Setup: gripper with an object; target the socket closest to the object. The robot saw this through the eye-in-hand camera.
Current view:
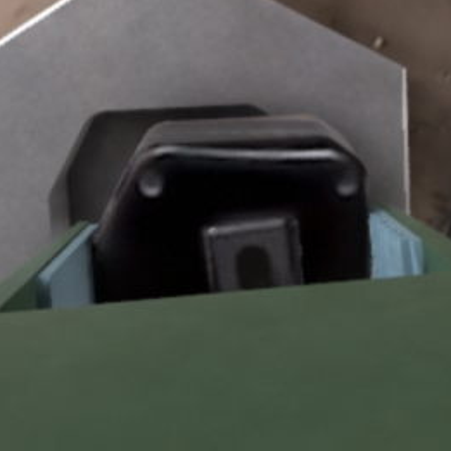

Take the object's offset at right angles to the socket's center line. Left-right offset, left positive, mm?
-18.4 mm
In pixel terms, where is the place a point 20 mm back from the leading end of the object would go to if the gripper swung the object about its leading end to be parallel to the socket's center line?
(234, 260)
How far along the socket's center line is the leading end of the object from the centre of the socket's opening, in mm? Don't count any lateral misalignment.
2.0 mm
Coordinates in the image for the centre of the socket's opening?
(172, 220)
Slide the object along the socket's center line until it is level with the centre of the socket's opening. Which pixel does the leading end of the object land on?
(232, 225)
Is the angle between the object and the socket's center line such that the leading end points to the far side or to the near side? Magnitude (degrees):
0°
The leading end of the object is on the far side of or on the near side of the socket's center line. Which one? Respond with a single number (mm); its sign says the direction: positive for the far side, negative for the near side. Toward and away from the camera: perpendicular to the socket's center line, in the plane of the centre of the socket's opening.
0.7
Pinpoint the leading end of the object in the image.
(232, 228)
